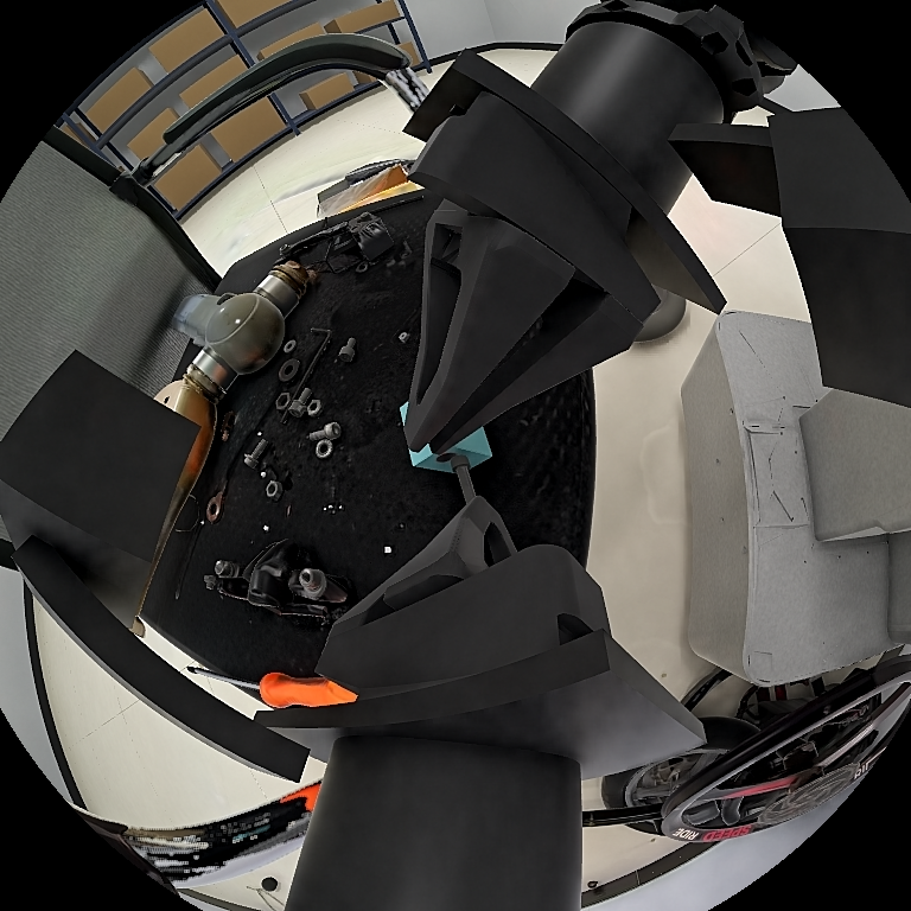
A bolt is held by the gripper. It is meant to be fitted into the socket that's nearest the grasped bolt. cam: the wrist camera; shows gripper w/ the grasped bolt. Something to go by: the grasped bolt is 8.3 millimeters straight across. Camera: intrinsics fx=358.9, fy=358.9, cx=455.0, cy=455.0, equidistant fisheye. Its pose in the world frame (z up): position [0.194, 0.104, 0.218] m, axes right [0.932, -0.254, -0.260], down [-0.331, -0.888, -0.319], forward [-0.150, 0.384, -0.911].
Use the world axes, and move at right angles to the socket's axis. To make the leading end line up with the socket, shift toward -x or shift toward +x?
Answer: -x
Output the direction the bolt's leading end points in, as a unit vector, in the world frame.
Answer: [-0.03, 0.99, -0.14]
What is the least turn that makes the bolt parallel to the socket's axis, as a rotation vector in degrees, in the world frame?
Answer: [8, 0, -2]
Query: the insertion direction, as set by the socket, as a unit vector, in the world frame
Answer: [0.00, 1.00, 0.00]
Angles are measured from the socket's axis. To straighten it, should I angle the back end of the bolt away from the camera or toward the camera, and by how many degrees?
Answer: Away from the camera, 8 degrees
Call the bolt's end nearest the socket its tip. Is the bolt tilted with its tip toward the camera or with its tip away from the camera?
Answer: It's tilted 8° with its tip away from the camera.
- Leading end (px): (458, 458)
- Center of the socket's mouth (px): (446, 457)
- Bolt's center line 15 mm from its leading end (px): (467, 488)
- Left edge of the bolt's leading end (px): (449, 461)
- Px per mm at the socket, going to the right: 2.3
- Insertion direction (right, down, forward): [-0.25, -0.89, 0.38]
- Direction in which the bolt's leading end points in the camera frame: [-0.24, -0.82, 0.51]
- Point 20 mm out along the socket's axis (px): (457, 499)
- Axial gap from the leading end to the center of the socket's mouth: 2.3 mm
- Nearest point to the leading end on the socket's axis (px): (447, 462)
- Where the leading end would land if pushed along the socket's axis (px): (457, 454)
